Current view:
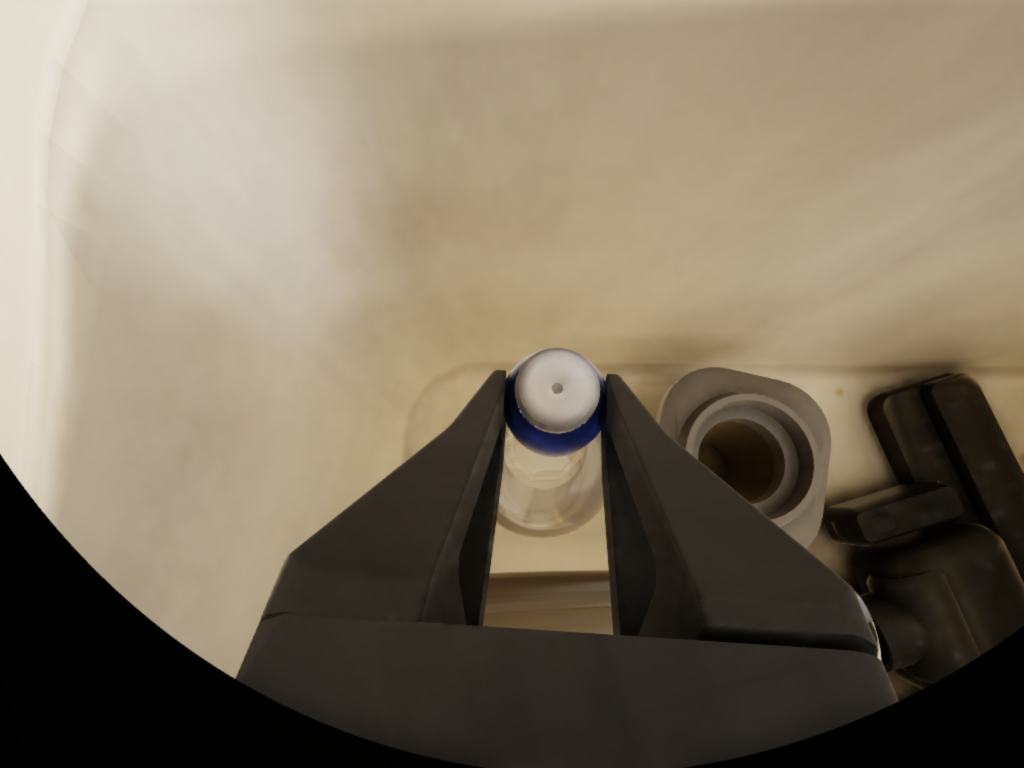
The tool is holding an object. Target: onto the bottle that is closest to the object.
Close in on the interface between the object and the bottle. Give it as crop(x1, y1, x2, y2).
crop(410, 270, 650, 510)
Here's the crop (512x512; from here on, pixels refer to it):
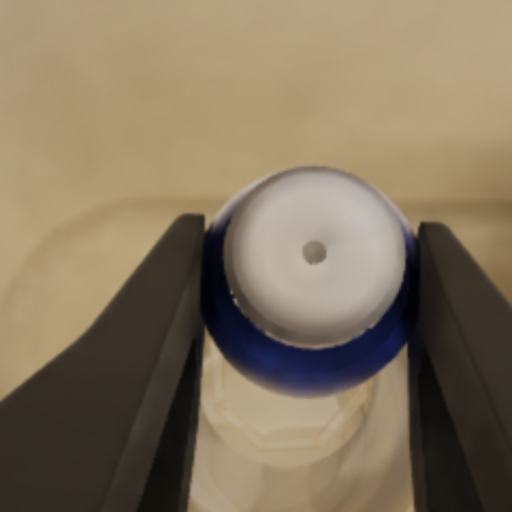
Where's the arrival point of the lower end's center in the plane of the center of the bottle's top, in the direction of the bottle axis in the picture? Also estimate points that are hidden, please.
(304, 299)
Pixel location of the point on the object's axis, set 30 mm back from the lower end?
(314, 252)
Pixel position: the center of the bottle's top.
(288, 369)
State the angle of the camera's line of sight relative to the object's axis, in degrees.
8°
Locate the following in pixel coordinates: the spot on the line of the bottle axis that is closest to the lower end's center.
(289, 366)
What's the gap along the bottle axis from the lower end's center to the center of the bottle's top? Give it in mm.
Can't tell exactly from nearly end-on: probably 0 to 14 mm. A look from the side would help.
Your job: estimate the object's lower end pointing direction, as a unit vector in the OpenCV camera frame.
[0.05, 0.18, 0.98]
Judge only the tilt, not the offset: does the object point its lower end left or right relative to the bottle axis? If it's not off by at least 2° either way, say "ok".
ok
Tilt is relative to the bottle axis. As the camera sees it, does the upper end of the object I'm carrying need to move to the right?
Yes
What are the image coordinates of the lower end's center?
(306, 293)
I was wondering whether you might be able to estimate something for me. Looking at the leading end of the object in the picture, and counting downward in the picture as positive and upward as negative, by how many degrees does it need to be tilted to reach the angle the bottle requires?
+2°
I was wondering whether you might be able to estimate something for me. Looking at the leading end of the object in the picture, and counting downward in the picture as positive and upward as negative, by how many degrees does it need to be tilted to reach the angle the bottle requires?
+2°
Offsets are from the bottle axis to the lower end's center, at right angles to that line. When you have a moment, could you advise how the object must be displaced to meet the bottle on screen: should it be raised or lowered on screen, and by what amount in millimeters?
Lowered, 9.2 mm
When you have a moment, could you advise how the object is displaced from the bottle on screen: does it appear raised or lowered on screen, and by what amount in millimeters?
Raised, 9.2 mm
